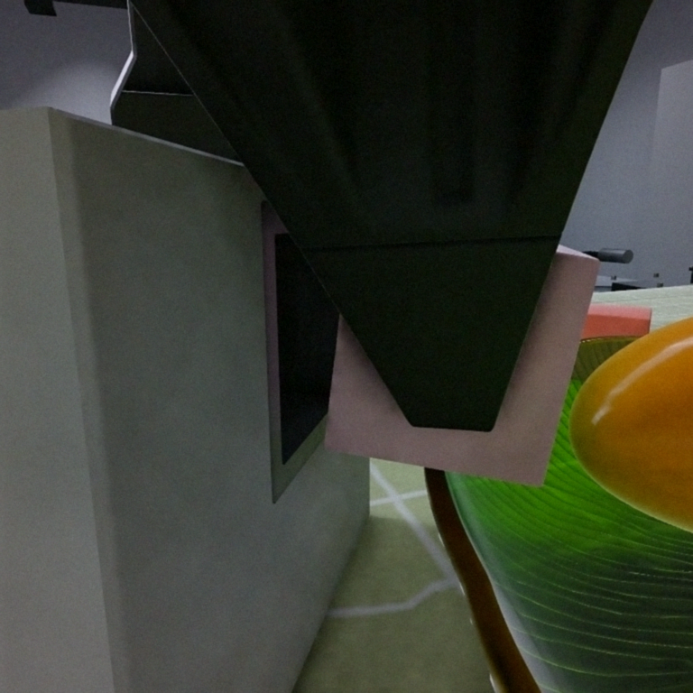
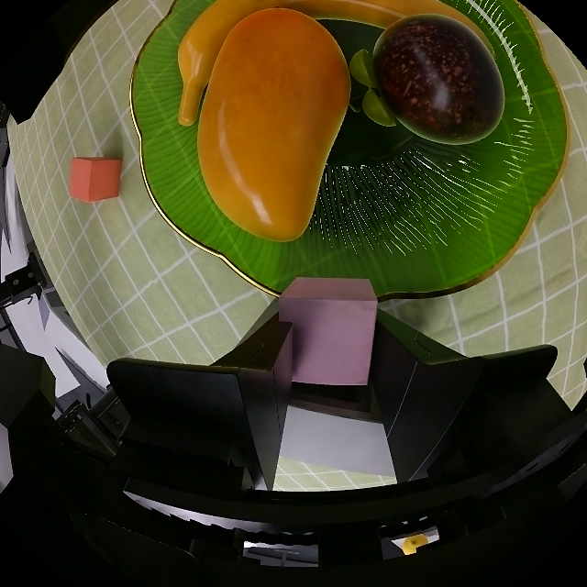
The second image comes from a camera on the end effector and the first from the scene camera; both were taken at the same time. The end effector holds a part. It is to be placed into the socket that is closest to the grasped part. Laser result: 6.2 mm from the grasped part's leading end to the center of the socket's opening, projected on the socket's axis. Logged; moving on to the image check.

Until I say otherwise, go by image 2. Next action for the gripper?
Tilt the part's rear end 7° right and 8° to the near side, pivoting on its leading end. Roll it 3° clockwise, as seen from its rear end. Shift the part 3 mm to the far side. Then guide it straight in.
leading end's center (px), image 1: (347, 319)
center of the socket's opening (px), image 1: (315, 334)
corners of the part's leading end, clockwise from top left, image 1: (345, 221), (369, 217), (348, 380), (318, 449)
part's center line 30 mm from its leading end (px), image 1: (521, 345)
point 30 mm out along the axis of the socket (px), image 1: (487, 341)
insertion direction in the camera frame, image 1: [-0.96, -0.05, 0.26]
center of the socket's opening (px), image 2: (326, 368)
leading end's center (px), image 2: (328, 362)
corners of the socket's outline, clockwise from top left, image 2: (299, 340), (364, 352), (360, 403), (277, 386)
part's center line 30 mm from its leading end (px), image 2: (329, 295)
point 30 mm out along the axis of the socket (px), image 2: (336, 311)
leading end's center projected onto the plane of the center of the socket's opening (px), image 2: (326, 372)
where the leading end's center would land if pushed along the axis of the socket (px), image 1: (314, 318)
